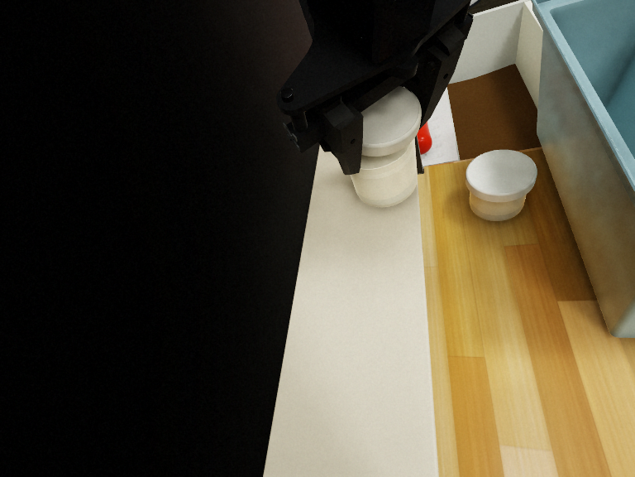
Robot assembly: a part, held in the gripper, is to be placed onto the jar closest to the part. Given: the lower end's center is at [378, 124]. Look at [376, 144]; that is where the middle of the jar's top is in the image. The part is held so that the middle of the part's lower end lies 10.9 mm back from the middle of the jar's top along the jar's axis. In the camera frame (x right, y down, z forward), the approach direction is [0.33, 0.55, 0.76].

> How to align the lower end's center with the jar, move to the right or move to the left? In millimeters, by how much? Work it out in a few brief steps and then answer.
Lower end at [378, 124], jar at [376, 144]
Gap along the axis ≈ 10.9 mm
Pushed straight on, it lands at [381, 139]
Its miss has a component of 6.4 px to the right
Scale that way ≈ 1.78 px/mm
Offset = 6.4 / 1.78 = 3.6 mm
=> 3.6 mm left
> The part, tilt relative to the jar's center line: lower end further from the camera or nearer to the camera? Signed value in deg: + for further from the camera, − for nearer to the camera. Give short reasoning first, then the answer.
Lower end at [378, 124]
10 mm back along its center line: [377, 110]
If it were straight, that would be at [374, 108]
The difference has a component of 2.2 px nearer to the camera
At about 1.1 px/mm, that's 2.2 / 1.1 = 2.0 mm
Its rear end leans asin(2.0 / 10) = 12° that way, so its lower end points further from the camera
=> +12
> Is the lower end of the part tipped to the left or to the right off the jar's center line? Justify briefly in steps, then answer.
Lower end at [378, 124]
10 mm back along its center line: [377, 110]
If it were straight, that would be at [374, 108]
The difference has a component of 2.6 px to the right
At about 1.96 px/mm, that's 2.6 / 1.96 = 1.3 mm
Its rear end leans asin(1.3 / 10) = 7° that way, so its lower end points to the left
=> Left
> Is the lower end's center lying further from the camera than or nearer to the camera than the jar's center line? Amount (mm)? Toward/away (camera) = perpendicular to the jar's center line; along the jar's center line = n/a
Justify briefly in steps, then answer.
Lower end at [378, 124], jar at [376, 144]
Gap along the axis ≈ 10.9 mm
Pushed straight on, it lands at [381, 139]
Its miss has a component of 3.0 px further from the camera
Scale that way ≈ 1.1 px/mm
Offset = 3.0 / 1.1 = 2.7 mm
=> 2.7 mm further
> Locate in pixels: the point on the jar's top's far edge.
[371, 124]
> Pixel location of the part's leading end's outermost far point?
[372, 95]
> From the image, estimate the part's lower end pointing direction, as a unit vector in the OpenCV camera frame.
[0.19, 0.41, 0.89]
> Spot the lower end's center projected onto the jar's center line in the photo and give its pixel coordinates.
[372, 129]
